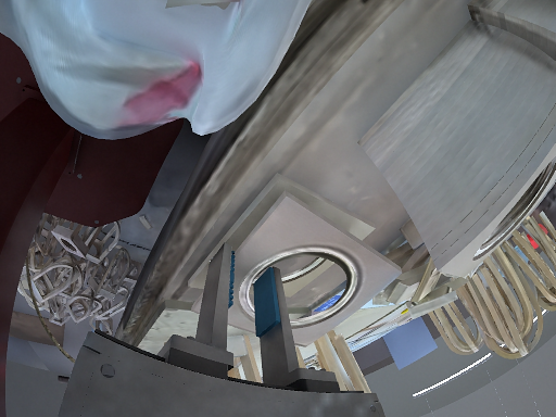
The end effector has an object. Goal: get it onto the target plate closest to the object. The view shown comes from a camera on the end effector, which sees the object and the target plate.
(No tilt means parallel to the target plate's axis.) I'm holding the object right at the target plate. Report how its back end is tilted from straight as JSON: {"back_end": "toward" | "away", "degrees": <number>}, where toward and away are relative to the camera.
{"back_end": "toward", "degrees": 19}
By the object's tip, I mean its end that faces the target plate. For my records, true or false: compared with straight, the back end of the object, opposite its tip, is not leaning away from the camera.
True
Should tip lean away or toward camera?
toward
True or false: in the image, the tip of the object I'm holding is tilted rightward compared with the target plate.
True
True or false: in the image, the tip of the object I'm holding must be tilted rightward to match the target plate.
False
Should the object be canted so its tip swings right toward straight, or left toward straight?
Left
